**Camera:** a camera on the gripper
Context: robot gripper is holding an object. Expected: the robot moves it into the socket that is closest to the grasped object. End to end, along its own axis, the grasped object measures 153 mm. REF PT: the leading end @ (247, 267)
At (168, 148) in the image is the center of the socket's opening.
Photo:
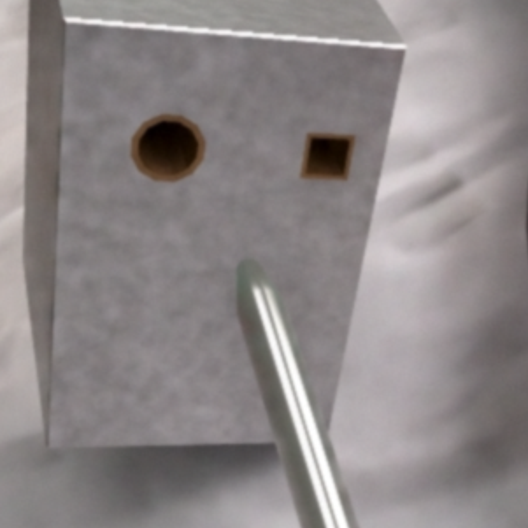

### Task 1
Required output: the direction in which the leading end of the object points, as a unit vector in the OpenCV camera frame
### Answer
[-0.28, -0.75, 0.59]
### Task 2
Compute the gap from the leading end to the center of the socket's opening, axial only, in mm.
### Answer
28.5 mm
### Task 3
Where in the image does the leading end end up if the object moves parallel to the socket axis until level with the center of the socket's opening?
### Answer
(203, 138)
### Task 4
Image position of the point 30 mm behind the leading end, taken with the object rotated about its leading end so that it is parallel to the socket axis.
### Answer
(311, 450)
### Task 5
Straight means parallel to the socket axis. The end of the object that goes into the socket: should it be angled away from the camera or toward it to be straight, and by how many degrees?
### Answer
Away from the camera, 9.8°
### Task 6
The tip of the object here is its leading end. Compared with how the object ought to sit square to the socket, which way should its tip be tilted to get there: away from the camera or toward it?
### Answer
Away from the camera
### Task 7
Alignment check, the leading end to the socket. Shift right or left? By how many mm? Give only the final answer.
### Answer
Left, 4.3 mm
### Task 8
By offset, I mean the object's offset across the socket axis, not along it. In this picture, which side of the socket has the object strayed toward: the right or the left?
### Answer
It has strayed toward the right.
